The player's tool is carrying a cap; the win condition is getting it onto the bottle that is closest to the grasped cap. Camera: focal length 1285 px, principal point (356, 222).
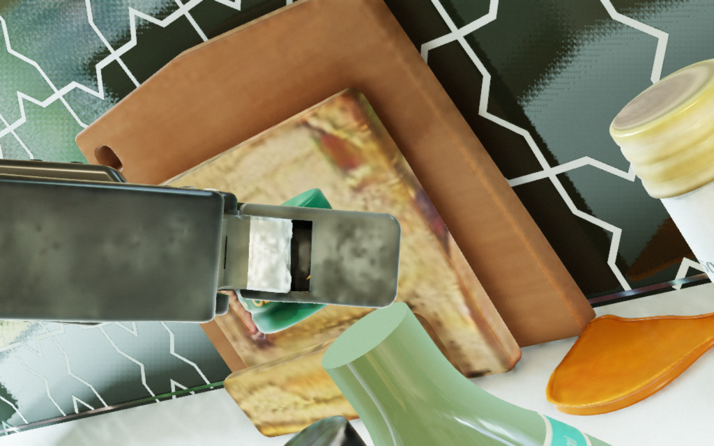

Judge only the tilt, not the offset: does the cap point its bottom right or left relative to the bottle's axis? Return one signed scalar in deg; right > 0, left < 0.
-3

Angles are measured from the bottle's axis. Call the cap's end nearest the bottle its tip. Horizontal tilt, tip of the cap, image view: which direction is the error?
Left

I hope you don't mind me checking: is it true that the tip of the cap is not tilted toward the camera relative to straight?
No

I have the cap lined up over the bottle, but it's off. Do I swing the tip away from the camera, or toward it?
Away from the camera.

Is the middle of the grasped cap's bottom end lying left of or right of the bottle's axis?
Left

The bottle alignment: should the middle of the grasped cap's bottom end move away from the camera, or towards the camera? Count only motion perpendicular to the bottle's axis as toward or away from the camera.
Towards

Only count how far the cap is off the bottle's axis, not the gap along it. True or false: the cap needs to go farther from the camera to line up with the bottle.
False

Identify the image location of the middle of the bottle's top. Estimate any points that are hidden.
(364, 334)

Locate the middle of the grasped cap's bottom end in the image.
(315, 300)

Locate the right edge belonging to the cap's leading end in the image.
(368, 265)

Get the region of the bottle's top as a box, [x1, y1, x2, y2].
[321, 301, 407, 369]

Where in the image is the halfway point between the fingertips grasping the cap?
(380, 257)

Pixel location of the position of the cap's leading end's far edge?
(309, 291)

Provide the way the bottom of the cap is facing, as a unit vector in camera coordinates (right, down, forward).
[0.53, 0.84, 0.14]

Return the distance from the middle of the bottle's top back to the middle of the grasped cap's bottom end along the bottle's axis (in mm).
12 mm

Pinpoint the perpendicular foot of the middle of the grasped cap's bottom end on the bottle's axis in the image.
(335, 295)
